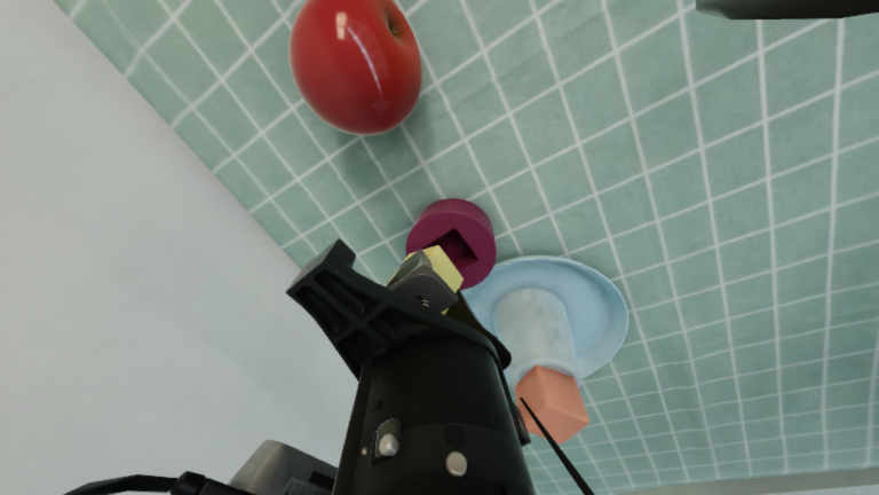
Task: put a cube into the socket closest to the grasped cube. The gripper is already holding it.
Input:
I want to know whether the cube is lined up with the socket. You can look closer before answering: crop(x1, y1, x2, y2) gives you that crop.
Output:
crop(400, 170, 530, 300)
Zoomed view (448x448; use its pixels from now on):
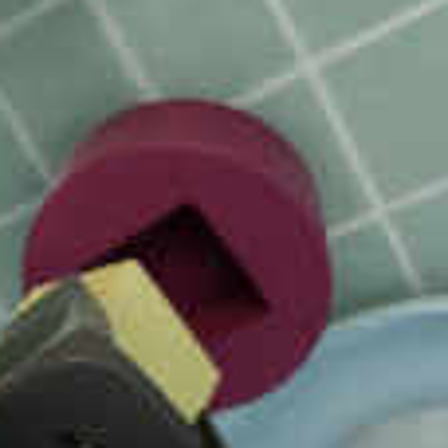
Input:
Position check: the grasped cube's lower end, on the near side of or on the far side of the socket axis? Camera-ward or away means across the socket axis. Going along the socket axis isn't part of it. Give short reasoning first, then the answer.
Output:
Leading end at (124, 332), socket at (174, 290)
Gap along the axis ≈ 31.2 mm
Pushed straight in, it lands at (140, 267)
Its miss has a component of 16.1 px to the near side
Scale that way ≈ 3.45 px/mm
Offset = 16.1 / 3.45 = 4.7 mm
Final answer: near side
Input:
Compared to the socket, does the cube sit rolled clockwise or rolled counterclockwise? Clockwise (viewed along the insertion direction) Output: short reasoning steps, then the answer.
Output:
Across its leading end, its midline runs from (79, 275) to (166, 387)
Matched to the socket, that would run from (76, 275) to (169, 386)
So it's rolled about 3° clockwise
Final answer: clockwise
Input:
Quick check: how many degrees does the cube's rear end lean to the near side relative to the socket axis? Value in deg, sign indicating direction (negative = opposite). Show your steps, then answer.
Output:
Leading end at (124, 332)
10 mm back along its center line: (103, 364)
If it were straight, that would be at (118, 357)
The difference has a component of 11.8 px to the far side
At about 3.86 px/mm, that's 11.8 / 3.86 = 3.1 mm
Its rear end leans asin(3.1 / 10) = 18° that way, so its leading end points to the near side
Final answer: -18
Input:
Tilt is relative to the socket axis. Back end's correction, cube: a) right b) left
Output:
a
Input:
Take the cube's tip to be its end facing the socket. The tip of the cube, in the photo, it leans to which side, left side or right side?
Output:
right
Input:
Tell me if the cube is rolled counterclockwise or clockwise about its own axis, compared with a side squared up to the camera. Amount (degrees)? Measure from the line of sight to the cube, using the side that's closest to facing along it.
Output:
29° clockwise
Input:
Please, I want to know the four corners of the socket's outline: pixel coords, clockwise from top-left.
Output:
(74, 272), (190, 198), (275, 309), (159, 373)
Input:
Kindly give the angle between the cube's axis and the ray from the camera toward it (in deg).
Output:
54
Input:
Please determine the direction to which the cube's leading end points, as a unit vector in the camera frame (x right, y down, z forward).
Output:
[0.44, -0.63, 0.64]
